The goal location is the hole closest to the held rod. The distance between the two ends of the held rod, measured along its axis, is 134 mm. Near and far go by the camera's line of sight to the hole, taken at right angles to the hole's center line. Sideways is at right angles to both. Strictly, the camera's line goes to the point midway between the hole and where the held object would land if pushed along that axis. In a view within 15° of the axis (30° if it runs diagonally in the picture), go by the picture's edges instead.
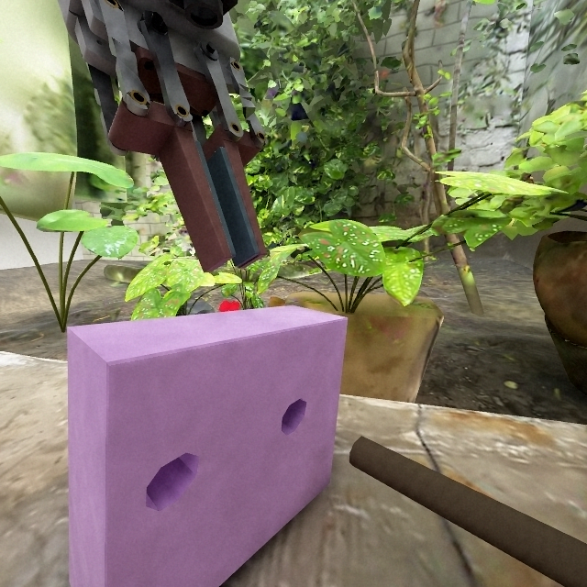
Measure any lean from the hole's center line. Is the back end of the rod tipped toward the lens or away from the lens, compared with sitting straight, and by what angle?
Toward the lens, 4°

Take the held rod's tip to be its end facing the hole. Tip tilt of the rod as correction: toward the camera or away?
As correction, the tip should be tilted 4° toward the camera.

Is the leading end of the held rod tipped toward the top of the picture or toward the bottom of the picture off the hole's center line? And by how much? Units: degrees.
1° down

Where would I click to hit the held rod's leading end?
[357, 450]

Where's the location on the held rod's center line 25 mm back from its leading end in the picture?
[424, 485]

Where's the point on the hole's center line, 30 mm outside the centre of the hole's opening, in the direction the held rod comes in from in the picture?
[351, 448]

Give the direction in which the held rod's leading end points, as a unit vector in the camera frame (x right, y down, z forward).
[-0.72, -0.09, 0.69]

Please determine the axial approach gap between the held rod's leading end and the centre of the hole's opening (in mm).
32

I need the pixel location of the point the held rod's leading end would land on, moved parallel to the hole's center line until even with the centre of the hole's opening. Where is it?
[294, 415]

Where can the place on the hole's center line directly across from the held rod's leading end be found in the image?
[357, 451]

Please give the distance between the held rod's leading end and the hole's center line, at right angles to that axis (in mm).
0
